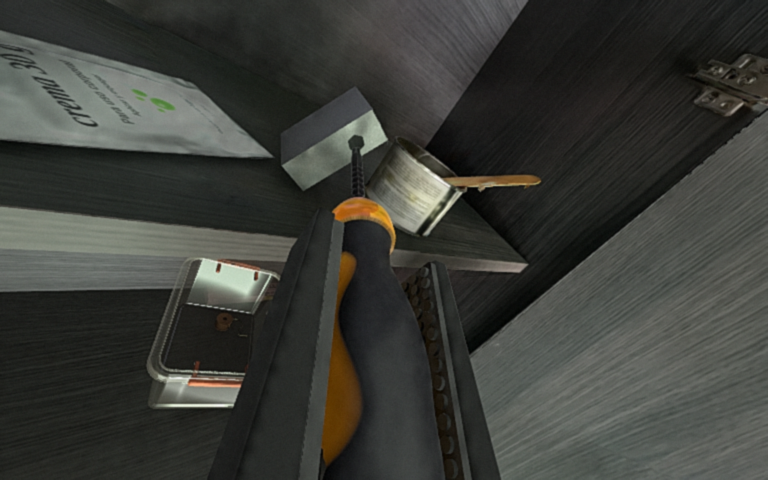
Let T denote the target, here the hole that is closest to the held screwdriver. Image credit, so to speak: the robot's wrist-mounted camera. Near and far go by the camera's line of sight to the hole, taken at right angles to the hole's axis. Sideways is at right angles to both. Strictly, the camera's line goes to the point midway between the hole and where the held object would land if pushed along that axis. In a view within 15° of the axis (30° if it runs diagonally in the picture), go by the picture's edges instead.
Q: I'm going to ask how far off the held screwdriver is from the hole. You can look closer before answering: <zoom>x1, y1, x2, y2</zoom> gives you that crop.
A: <zoom>310, 90, 410, 190</zoom>
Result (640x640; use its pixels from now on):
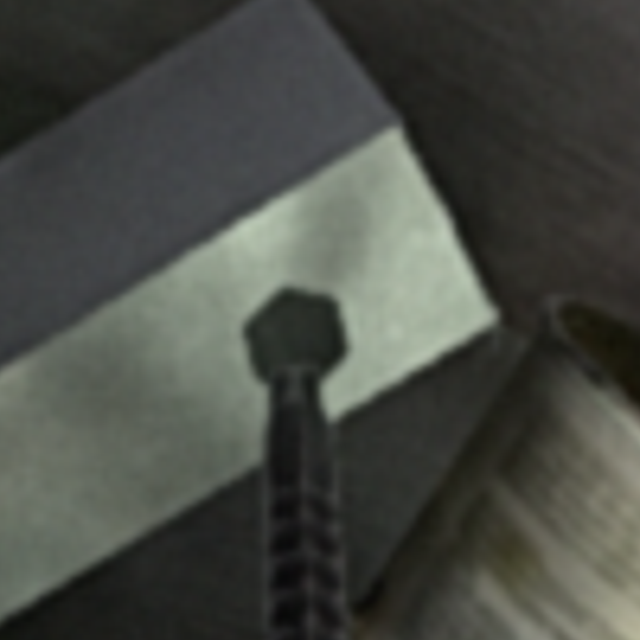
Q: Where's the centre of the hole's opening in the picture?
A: (296, 340)
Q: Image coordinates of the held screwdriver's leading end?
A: (296, 369)
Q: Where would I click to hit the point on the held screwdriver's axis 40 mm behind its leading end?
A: (304, 609)
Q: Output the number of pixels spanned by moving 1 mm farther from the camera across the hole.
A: 10.8
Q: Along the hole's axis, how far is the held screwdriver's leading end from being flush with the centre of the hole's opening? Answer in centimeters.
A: 0.4 cm
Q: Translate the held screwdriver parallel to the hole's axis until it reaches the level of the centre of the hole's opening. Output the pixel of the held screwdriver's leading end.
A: (286, 349)
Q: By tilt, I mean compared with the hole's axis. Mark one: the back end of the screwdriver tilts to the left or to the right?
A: left
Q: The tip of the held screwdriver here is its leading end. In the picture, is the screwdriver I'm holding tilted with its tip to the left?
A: No
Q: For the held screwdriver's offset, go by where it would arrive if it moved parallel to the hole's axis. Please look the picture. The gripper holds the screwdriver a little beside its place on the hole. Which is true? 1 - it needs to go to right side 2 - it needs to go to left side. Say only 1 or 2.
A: 1
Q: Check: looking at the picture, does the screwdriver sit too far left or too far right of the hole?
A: Too far left
